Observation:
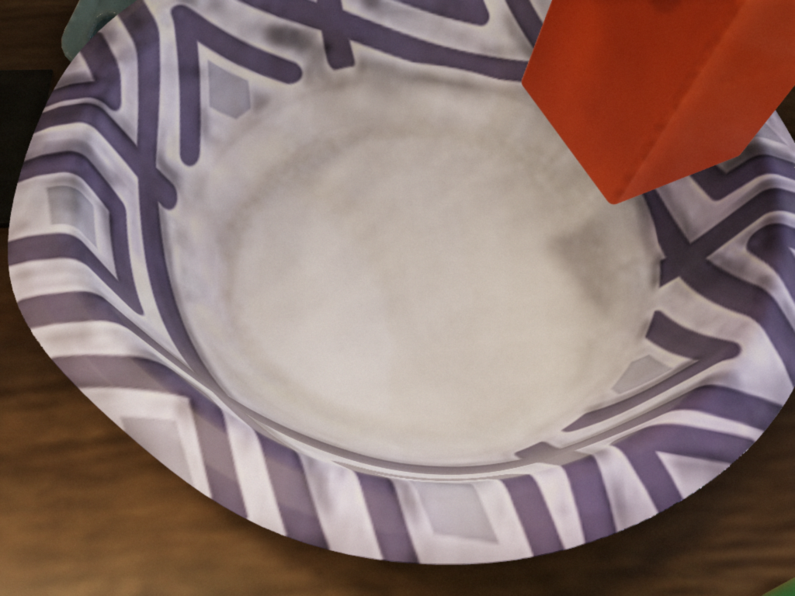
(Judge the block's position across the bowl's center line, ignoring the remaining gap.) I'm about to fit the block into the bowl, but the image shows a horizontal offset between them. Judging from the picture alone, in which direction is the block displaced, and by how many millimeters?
Right, 33.2 mm.

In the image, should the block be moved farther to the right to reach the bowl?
No

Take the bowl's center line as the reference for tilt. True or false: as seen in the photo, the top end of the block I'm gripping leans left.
False

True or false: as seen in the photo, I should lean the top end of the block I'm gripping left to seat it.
True

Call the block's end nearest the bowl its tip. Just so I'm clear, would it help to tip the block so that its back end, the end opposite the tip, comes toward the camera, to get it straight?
No

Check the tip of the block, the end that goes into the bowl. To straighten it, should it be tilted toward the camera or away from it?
Toward the camera

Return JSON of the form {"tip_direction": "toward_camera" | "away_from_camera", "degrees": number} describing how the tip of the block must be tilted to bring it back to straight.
{"tip_direction": "toward_camera", "degrees": 2}
